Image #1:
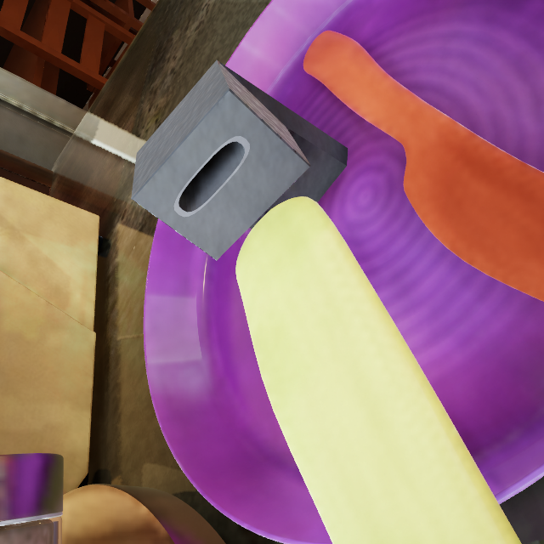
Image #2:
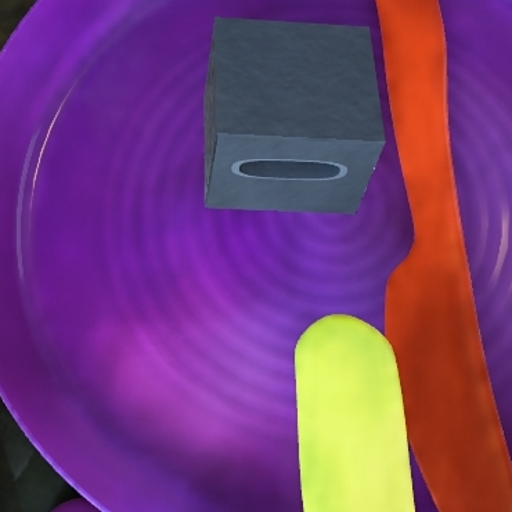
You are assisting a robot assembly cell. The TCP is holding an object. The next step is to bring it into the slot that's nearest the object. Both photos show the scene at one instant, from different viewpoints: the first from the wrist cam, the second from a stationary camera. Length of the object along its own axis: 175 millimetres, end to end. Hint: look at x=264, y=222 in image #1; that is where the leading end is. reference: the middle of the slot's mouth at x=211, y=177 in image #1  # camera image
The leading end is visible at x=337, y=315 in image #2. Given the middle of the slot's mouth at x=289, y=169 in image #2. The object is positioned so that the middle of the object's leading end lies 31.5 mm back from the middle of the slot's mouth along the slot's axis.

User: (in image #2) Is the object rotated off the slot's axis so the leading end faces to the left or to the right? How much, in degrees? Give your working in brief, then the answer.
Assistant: Leading end at x=337, y=315
20 mm back along its center line: x=351, y=418
If it were straight, that would be at x=347, y=417
The difference has a component of 4.2 px to the right
At about 5.63 px/mm, that's 4.2 / 5.63 = 0.7 mm
Its tail end leans asin(0.7 / 20) = 2° that way, so its leading end points to the left
Final answer: Left, 2 deg
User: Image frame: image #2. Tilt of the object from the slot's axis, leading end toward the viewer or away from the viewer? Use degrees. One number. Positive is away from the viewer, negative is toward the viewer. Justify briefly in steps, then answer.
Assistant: If it were straight, the object would be seen about 64° from end-on
It's seen about 67° from end-on
Its tail end leans 67 - 64 = 3° away from the viewer, so its leading end points toward the viewer
Final answer: -3
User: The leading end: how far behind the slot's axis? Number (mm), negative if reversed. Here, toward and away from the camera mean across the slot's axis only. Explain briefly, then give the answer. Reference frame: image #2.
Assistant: Image #2: leading end at x=337, y=315, slot at x=289, y=169
Image #1: leading end at x=264, y=222, slot at x=211, y=177
Let g be the gap along the axis, d the offset away from image #2's camera, and s the offset to the right in image #2
s ≈ 7.1 mm
In image #2 it looks 28.3 mm out along the axis: 0.82 g + 0.57 d - 0.01 s = 28.3
In image #1 it looks 7.9 mm across the axis (right is positive): 0.77 d + 0.63 s = 7.9
Solving: g = 31.5 mm, d = 4.5 mm
Final answer: 4.5
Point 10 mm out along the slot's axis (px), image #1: x=214, y=195
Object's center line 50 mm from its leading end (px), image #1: x=371, y=435
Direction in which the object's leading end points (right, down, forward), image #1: [-0.23, -0.52, 0.83]
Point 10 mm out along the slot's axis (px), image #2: x=292, y=210
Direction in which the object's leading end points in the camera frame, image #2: [-0.07, -0.85, 0.53]
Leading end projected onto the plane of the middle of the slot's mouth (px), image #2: x=324, y=179
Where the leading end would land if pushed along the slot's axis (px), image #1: x=242, y=160
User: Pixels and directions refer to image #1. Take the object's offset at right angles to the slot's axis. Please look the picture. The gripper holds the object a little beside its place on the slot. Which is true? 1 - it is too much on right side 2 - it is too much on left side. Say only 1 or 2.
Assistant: 1
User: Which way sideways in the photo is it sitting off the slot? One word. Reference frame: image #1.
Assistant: right
